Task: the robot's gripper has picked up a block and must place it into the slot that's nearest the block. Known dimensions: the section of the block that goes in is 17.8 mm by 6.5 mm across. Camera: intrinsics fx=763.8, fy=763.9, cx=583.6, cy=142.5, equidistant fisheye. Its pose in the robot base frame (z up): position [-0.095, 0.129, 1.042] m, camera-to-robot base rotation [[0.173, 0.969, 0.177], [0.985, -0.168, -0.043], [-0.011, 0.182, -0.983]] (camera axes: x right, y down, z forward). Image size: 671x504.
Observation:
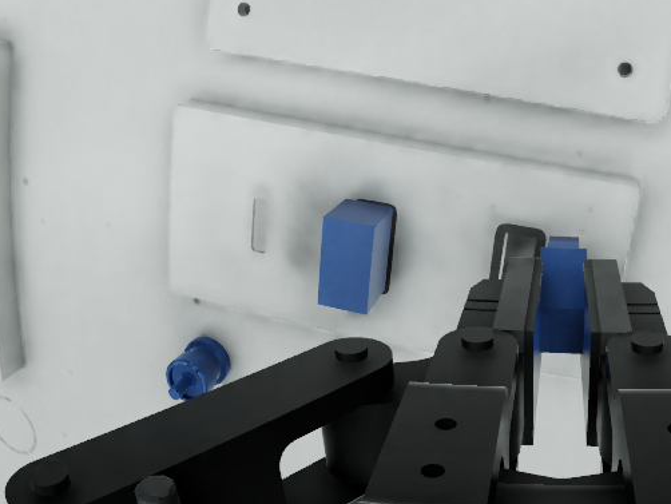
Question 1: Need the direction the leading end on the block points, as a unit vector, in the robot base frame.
[-0.08, -0.02, -1.00]
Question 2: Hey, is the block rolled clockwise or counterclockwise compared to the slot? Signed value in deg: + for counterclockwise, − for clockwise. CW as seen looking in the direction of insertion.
7
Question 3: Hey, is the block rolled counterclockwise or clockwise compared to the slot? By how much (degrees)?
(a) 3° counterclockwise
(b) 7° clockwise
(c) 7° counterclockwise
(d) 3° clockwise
c
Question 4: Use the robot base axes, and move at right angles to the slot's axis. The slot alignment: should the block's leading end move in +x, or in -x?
+x
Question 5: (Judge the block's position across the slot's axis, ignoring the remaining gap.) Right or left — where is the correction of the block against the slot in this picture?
Left
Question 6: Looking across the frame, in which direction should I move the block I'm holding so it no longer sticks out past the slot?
To the left.
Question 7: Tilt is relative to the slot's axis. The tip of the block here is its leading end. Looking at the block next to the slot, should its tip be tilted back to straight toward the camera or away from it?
Its tip should be tilted back away from the camera.
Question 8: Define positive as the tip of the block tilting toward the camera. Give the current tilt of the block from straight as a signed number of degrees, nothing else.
4
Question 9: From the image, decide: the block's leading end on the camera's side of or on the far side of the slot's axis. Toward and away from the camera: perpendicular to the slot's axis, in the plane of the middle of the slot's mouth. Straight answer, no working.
camera's side
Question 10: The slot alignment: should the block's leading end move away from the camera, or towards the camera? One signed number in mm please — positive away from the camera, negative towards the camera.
6.0
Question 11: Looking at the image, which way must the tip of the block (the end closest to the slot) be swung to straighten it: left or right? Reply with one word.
right
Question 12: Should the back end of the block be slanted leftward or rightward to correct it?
It should be slanted leftward.
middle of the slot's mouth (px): [514, 273]
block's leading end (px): [562, 273]
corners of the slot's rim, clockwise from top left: [505, 232], [537, 237], [524, 313], [493, 308]
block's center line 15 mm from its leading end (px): [561, 304]
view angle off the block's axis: 25°
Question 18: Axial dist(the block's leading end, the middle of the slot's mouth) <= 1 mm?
no
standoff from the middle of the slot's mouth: 9.7 mm
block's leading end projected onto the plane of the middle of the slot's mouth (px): [564, 259]
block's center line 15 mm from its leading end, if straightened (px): [559, 299]
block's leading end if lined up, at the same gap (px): [510, 288]
